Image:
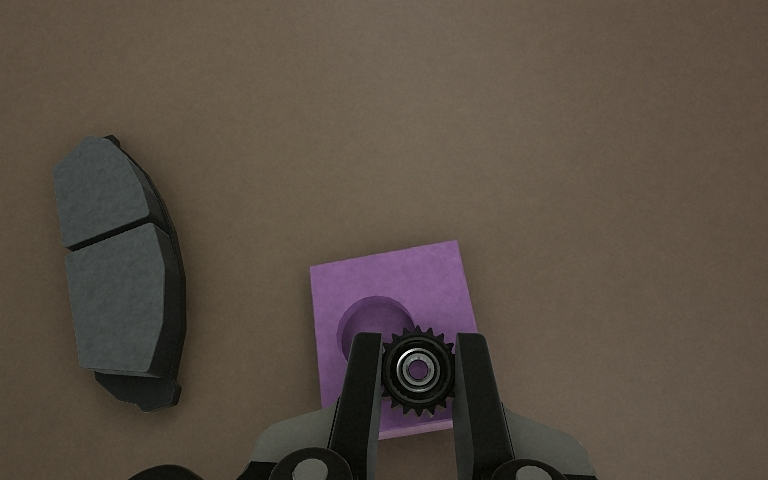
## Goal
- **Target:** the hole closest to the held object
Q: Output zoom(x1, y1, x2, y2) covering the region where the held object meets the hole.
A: zoom(290, 210, 560, 480)
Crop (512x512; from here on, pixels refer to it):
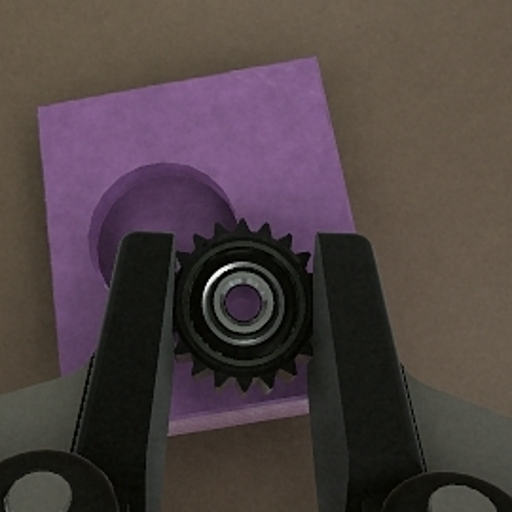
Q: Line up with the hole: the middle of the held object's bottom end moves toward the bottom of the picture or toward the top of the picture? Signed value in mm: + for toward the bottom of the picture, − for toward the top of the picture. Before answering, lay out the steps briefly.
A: Lower end at (241, 315), hole at (162, 235)
Gap along the axis ≈ 10.2 mm
Pushed straight in, it lands at (246, 327)
Its miss has a component of 93.7 px toward the bottom of the picture
Scale that way ≈ 7.16 px/mm
Offset = 93.7 / 7.16 = 13.1 mm
Final answer: -13.1
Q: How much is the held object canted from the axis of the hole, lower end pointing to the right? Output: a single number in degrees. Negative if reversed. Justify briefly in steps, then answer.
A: Lower end at (241, 315)
10 mm back along its center line: (243, 303)
If it were straight, that would be at (236, 302)
The difference has a component of 7.1 px to the right
At about 8.44 px/mm, that's 7.1 / 8.44 = 0.8 mm
Its tail end leans asin(0.8 / 10) = 5° that way, so its lower end points to the left
Final answer: -5
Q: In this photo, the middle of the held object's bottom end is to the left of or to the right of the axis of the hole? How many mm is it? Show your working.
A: Lower end at (241, 315), hole at (162, 235)
Gap along the axis ≈ 10.2 mm
Pushed straight in, it lands at (246, 327)
Its miss has a component of 82.4 px to the right
Scale that way ≈ 7.07 px/mm
Offset = 82.4 / 7.07 = 11.7 mm
Final answer: right, 11.7 mm
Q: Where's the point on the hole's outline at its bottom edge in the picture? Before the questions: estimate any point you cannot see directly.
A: (162, 313)
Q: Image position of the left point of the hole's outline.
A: (87, 237)
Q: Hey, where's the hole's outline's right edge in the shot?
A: (238, 233)
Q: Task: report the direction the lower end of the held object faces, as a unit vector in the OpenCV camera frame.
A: [0.04, 0.39, 0.92]
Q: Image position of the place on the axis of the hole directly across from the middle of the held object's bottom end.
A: (152, 217)
